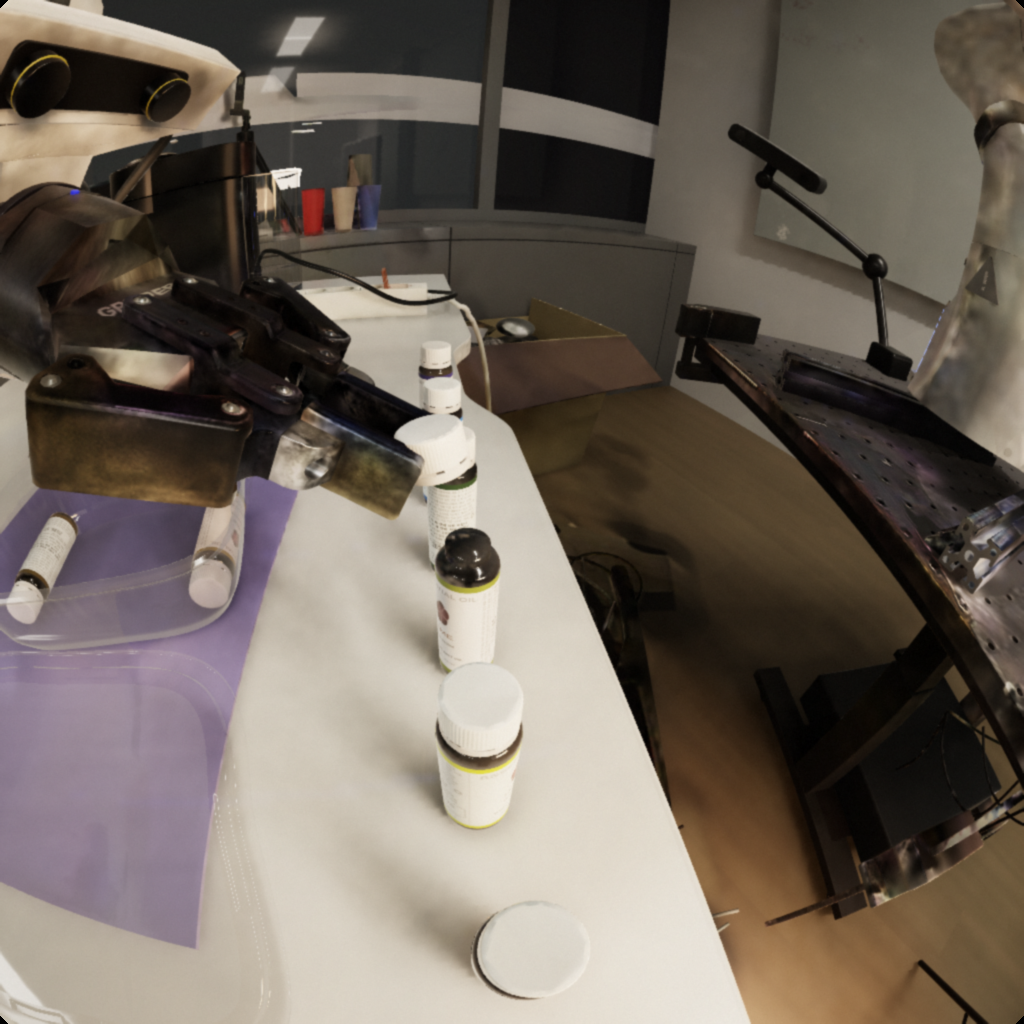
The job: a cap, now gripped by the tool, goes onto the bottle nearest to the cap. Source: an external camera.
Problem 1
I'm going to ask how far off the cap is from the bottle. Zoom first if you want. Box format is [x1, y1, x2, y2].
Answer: [310, 380, 550, 620]
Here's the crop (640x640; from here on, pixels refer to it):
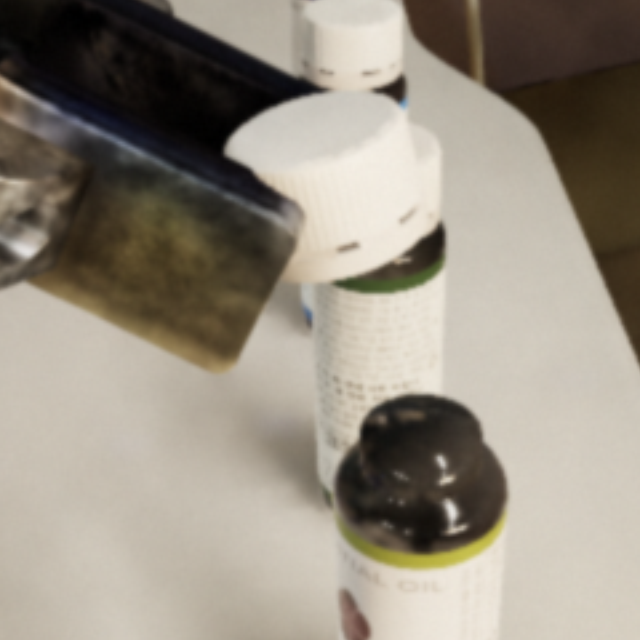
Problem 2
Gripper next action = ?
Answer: Tilt the cap's tail end 12 deg right and 3 deg towards the camera, pivoting on its leading end. Shift the cap 10 mm right and 1 mm away from the camera. Then slide it straight on.
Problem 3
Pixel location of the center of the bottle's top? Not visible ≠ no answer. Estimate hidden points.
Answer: [421, 432]
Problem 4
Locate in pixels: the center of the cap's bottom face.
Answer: [338, 234]
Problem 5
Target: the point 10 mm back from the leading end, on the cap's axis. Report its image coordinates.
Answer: [319, 158]
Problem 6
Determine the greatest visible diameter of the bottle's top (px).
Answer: 124 px
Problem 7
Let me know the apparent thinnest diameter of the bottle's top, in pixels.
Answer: 79 px
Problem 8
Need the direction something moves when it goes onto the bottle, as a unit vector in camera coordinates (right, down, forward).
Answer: [-0.07, 0.80, 0.60]
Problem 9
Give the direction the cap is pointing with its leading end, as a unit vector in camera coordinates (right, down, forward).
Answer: [0.15, 0.81, 0.56]
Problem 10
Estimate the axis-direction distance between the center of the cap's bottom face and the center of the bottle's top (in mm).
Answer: 31 mm
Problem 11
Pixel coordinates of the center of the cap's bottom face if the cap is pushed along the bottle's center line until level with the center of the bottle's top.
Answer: [343, 436]
